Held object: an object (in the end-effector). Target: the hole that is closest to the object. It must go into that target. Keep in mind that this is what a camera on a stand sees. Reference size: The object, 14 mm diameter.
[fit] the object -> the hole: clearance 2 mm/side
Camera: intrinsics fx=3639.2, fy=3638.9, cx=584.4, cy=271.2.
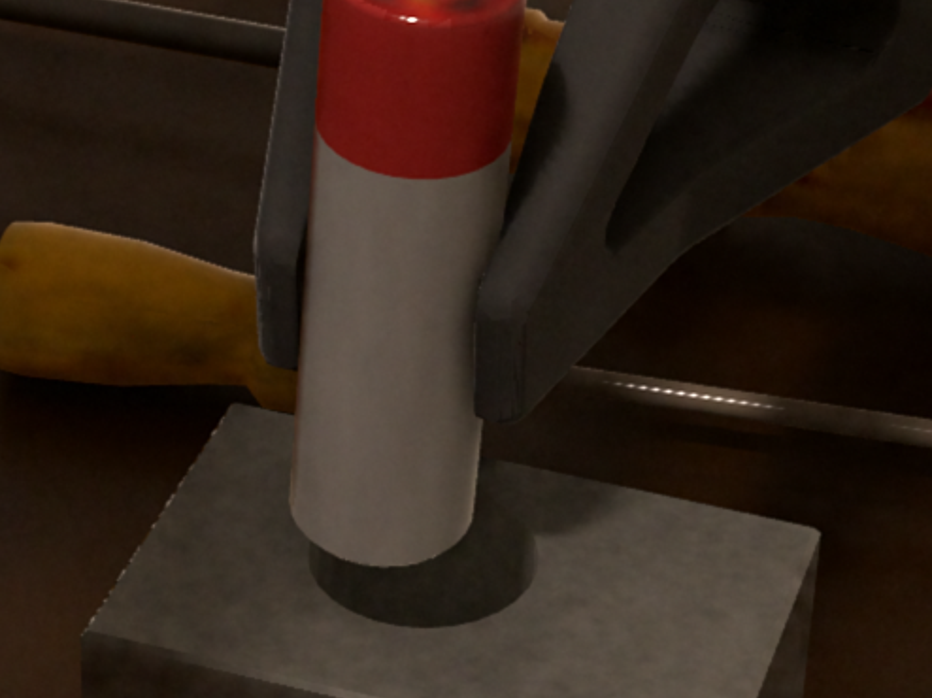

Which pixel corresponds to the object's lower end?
(380, 511)

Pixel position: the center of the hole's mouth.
(423, 554)

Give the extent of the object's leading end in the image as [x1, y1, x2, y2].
[290, 453, 471, 571]

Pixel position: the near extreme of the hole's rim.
(421, 628)

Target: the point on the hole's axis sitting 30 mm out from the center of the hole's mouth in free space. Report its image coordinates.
(434, 233)

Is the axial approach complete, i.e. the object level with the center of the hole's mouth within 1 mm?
no

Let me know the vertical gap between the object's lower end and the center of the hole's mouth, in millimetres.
5.7

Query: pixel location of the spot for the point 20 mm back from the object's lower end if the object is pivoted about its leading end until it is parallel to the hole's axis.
(386, 295)

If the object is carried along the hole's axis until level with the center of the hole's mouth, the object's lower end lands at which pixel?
(379, 569)

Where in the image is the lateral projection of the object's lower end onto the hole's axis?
(425, 496)

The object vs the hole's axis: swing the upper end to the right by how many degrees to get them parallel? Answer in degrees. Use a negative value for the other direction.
-2.6

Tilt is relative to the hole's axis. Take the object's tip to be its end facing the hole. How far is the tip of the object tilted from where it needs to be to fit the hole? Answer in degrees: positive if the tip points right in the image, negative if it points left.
-2.6°

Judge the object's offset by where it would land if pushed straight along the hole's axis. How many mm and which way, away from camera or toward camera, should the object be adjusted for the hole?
2.0 mm away from the camera.

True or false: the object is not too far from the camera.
True

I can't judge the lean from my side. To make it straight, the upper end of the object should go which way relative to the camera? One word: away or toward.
away

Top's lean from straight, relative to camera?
2.7° toward the camera.

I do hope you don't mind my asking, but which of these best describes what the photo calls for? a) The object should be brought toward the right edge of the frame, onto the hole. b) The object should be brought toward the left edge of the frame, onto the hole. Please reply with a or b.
a

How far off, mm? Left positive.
3.4 mm
